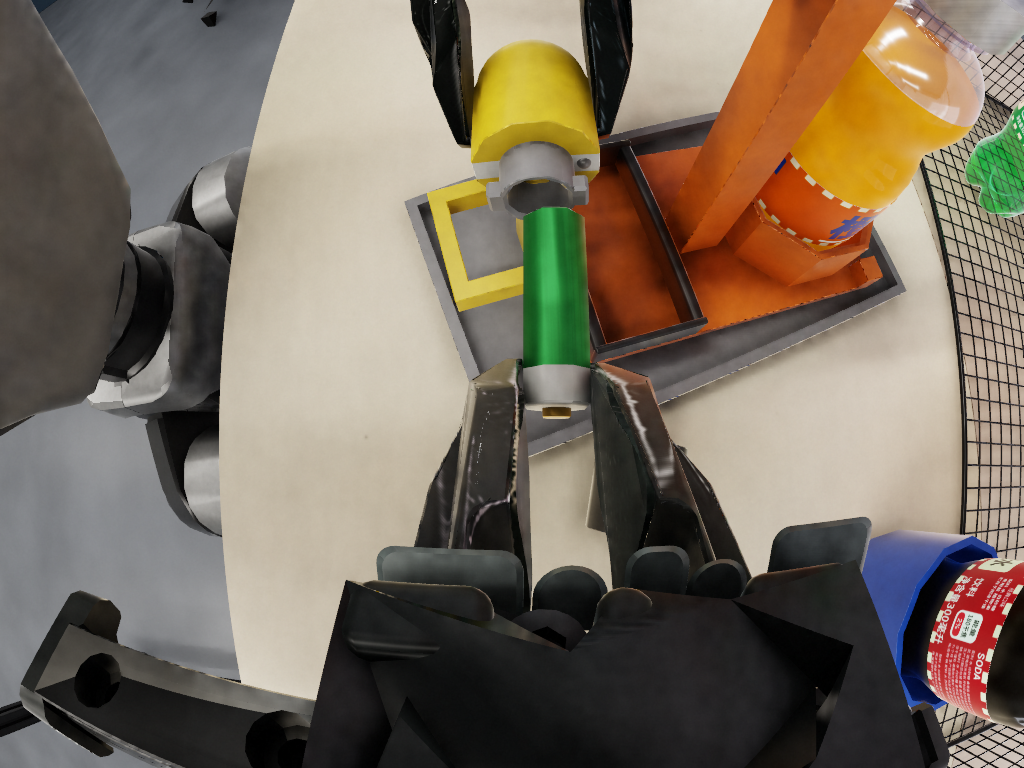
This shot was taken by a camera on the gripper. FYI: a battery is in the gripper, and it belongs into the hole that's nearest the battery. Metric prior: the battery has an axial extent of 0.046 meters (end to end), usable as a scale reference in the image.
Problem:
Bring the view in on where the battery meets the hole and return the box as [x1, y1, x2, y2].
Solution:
[360, 100, 750, 490]
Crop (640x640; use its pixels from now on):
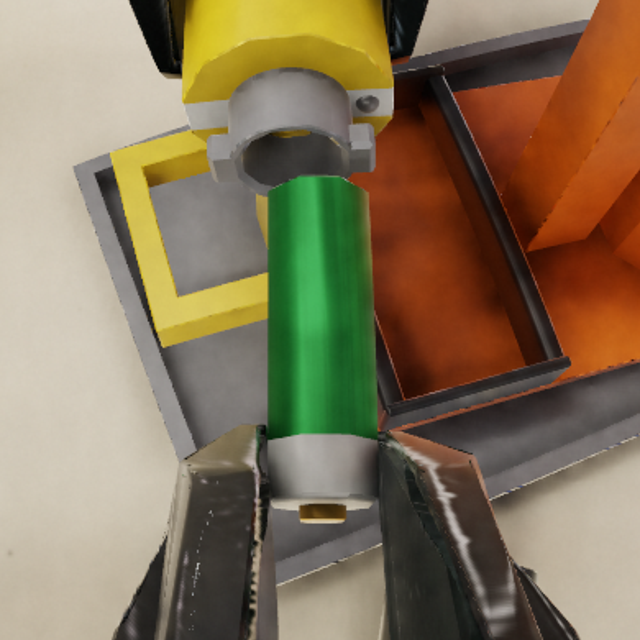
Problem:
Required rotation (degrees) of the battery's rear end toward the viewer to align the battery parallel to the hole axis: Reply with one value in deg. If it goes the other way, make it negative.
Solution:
+6.1
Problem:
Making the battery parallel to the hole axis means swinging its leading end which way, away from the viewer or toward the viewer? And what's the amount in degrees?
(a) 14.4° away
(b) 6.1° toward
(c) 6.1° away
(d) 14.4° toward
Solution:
c
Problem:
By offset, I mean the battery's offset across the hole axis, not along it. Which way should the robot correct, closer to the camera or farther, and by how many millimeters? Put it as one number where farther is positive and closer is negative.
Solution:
+6.6 mm
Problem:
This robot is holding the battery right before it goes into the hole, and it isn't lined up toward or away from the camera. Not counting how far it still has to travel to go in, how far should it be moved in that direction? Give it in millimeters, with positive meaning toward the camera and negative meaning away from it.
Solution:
-6.6 mm
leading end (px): [317, 196]
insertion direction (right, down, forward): [-0.01, -0.96, 0.26]
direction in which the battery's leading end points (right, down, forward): [0.01, -0.99, 0.16]
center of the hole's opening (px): [292, 165]
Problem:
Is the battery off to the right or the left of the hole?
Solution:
It's off to the right.
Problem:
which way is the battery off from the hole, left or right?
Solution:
right
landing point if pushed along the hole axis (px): [313, 138]
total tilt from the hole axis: 6.4°
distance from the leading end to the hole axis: 7.4 mm
